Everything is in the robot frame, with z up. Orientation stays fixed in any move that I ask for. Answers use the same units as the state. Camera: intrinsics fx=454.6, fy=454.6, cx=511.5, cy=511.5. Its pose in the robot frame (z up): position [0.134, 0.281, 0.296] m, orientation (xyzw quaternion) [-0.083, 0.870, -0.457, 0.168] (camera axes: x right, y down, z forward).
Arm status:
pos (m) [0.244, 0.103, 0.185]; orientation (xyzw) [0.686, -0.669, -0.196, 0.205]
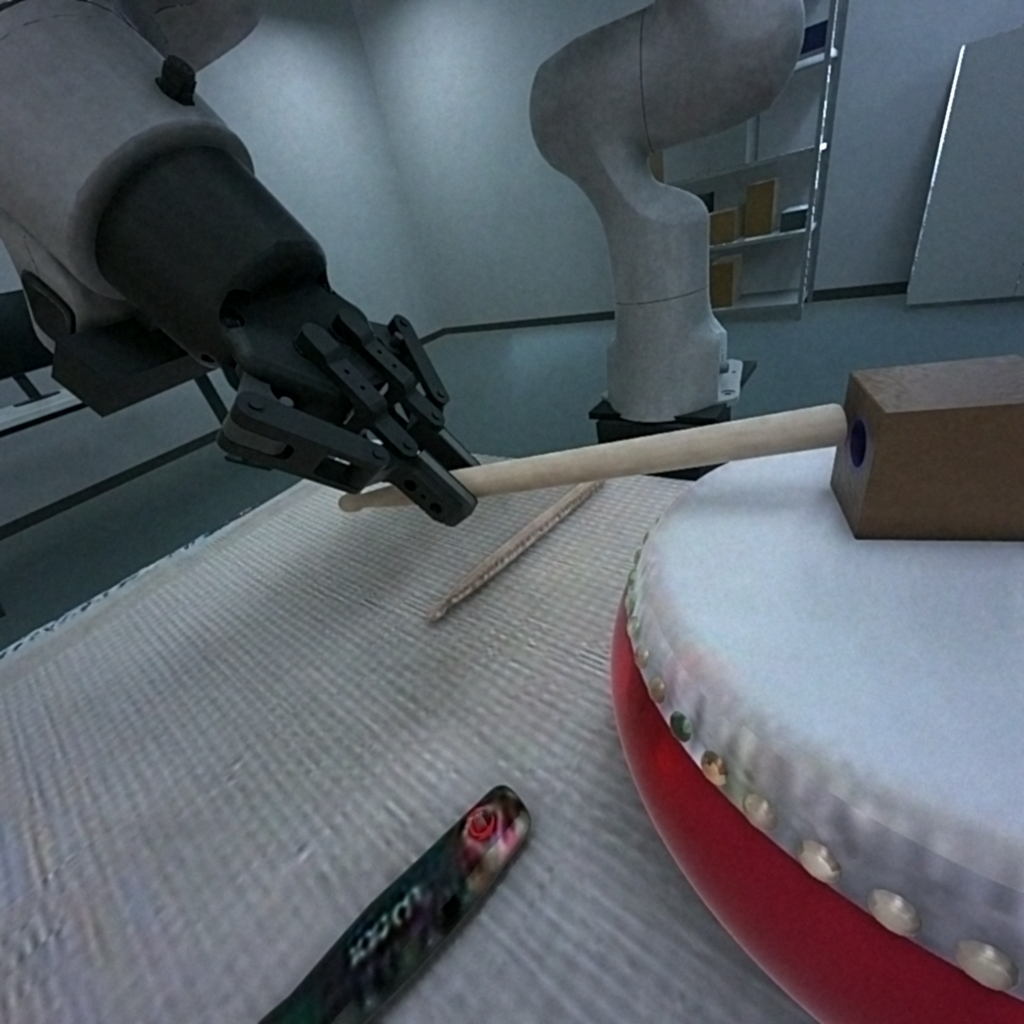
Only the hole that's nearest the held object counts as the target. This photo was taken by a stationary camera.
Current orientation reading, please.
[0.686, -0.669, -0.196, 0.205]
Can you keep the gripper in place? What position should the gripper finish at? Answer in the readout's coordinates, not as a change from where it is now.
[0.244, 0.103, 0.185]
